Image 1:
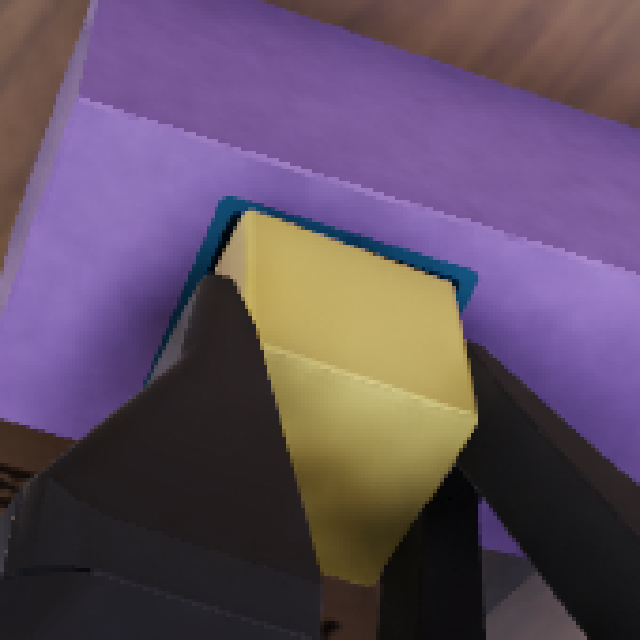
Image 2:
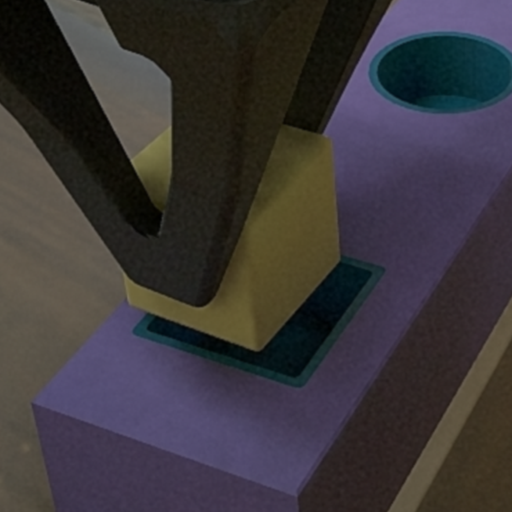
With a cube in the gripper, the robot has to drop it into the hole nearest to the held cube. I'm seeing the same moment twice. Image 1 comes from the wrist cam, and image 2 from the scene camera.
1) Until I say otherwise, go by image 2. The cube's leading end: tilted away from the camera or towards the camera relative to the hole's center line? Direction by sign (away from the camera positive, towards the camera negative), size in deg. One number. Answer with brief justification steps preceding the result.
If it were straight, the cube would be seen about 49° from end-on
It's seen about 50° from end-on
Its back end leans 50 - 49 = 1° away from the camera, so its leading end points towards the camera
So: -1

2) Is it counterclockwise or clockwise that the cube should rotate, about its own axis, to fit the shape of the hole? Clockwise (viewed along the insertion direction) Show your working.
Across its leading end, its midline runs from [173, 261] to [302, 306]
Matched to the hole, that would run from [170, 264] to [305, 303]
So it's rolled about 4° clockwise
So: counterclockwise

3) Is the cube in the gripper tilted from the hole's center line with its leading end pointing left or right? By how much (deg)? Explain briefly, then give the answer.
Leading end at [236, 283]
10 mm back along its center line: [230, 236]
If it were straight, that would be at [231, 236]
The difference has a component of 1.0 px left
At about 6.24 px/mm, that's 1.0 / 6.24 = 0.2 mm
Its back end leans asin(0.2 / 10) = 1° that way, so its leading end points right
So: right, 1°

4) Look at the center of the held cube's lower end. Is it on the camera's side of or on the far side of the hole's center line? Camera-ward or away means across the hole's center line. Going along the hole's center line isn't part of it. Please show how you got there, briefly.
Image 2: leading end at [236, 283], hole at [262, 299]
Image 1: leading end at [305, 330], hole at [305, 339]
Let g be the gap along the axis, d the offset away from image 2's camera, and s the offset to the right in image 2
s ≈ -3.9 mm
In image 2 it looks 3.1 mm out along the axis: 0.75 g + 0.66 d + 0.01 s = 3.1
In image 1 it looks 0.0 mm across the axis (right is positive): 0.98 d + 0.18 s = 0.0
Solving: g = 3.6 mm, d = 0.7 mm
So: far side

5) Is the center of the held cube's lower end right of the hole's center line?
no

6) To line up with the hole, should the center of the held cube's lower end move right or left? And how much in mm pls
right, 3.9 mm
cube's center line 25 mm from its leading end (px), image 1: [313, 472]
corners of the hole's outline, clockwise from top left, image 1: [232, 209], [463, 280], [371, 454], [154, 394]
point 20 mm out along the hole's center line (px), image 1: [310, 450]
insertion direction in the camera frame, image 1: [-0.04, -0.49, 0.87]
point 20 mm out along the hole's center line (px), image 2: [253, 205]
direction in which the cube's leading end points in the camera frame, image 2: [0.02, 0.82, 0.57]
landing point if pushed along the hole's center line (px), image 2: [238, 299]
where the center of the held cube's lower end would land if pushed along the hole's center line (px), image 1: [304, 312]
